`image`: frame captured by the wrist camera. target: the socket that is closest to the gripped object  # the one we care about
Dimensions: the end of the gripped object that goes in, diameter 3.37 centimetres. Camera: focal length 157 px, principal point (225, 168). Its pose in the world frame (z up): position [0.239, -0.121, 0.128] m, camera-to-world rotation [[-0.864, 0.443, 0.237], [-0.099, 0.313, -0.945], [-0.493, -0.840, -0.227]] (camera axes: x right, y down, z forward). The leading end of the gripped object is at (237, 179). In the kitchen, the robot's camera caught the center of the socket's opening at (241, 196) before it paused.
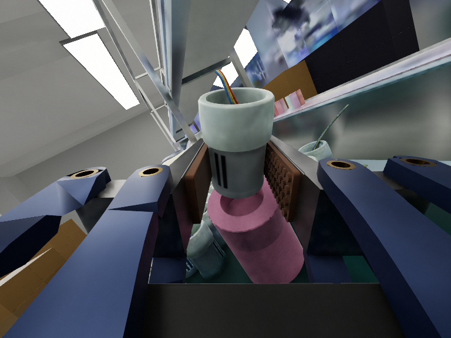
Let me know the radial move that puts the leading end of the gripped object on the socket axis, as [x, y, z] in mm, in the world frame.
[2.5, -4.2, 2.1]
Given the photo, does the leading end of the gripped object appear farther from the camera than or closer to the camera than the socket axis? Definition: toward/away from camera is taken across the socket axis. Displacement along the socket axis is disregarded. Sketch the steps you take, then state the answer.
Leading end at (237, 179), socket at (241, 196)
Gap along the axis ≈ 21.7 mm
Pushed straight in, it lands at (245, 200)
Its miss has a component of 4.9 px closer to the camera
Scale that way ≈ 1.0 px/mm
Offset = 4.9 / 1.0 = 4.9 mm
Answer: closer
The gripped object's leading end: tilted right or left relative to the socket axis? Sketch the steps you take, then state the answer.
Leading end at (237, 179)
50 mm back along its center line: (235, 100)
If it were straight, that would be at (208, 106)
The difference has a component of 27.7 px right
At about 2.12 px/mm, that's 27.7 / 2.12 = 13.1 mm
Its tail end leans asin(13.1 / 50) = 15° that way, so its leading end points left
Answer: left
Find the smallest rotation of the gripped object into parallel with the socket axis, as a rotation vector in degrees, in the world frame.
[1, 14, -5]
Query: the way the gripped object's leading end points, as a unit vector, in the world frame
[0.44, -0.34, -0.83]
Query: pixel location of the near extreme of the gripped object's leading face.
(244, 198)
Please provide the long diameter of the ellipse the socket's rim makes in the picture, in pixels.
45 px
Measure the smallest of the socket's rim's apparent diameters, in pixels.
34 px
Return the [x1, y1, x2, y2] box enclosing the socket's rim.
[220, 180, 263, 216]
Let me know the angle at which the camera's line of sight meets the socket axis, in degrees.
43°
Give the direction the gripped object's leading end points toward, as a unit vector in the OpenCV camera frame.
[0.06, 0.79, 0.61]
